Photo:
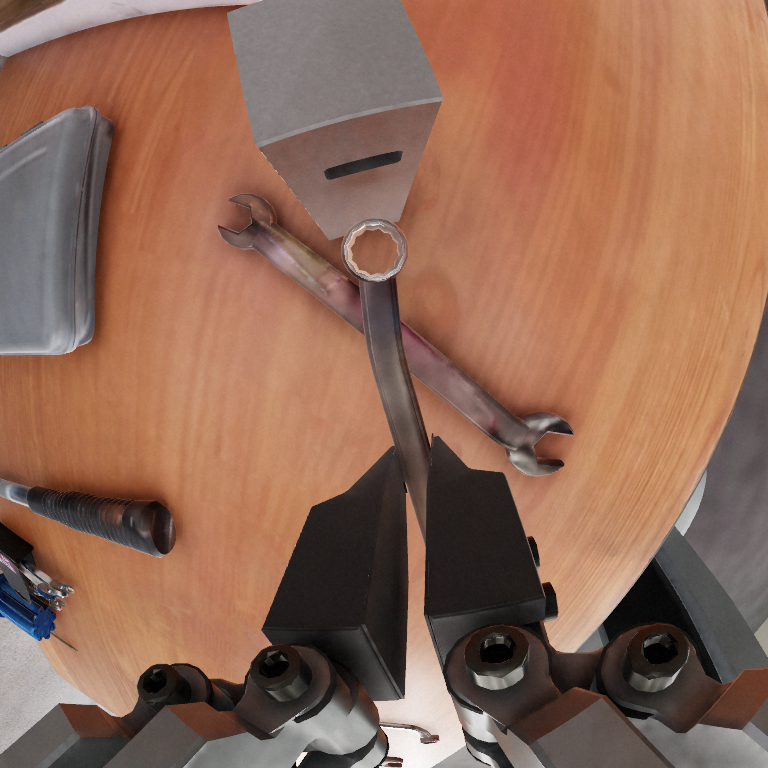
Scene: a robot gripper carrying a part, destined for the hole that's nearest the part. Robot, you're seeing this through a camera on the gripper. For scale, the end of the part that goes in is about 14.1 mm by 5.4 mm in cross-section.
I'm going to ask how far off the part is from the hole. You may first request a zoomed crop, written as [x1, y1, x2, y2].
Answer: [120, 110, 490, 480]
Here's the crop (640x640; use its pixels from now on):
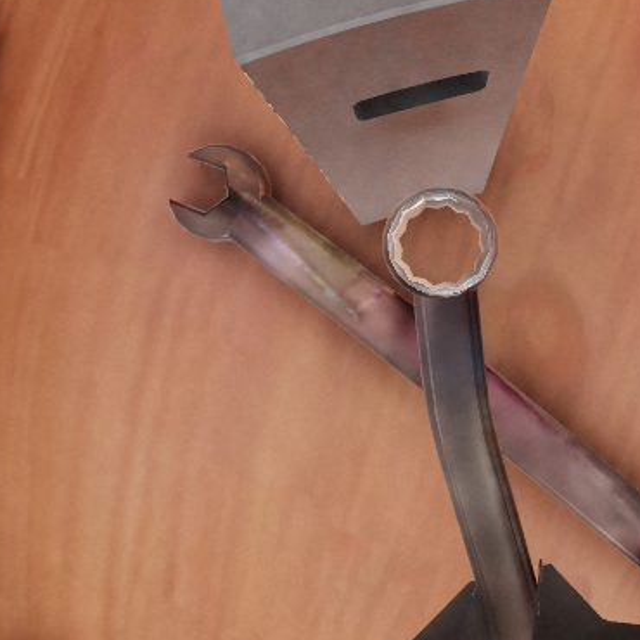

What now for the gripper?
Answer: Shift the part 2.8 mm to the right and 4.4 mm nearer to the camera. Then guide it straight in.

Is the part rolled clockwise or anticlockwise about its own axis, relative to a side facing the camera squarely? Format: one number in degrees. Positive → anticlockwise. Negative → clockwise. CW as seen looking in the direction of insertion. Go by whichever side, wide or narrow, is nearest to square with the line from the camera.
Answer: -2

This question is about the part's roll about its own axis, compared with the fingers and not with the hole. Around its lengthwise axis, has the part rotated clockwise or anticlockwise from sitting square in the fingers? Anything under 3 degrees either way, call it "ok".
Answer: clockwise
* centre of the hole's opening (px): (421, 95)
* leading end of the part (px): (425, 190)
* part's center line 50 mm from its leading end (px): (527, 563)
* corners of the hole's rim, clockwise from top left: (350, 103), (489, 68), (485, 90), (358, 122)
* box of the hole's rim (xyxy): [350, 68, 489, 122]
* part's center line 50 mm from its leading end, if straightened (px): (528, 563)
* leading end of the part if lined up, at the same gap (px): (445, 176)
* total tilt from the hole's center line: 0 degrees
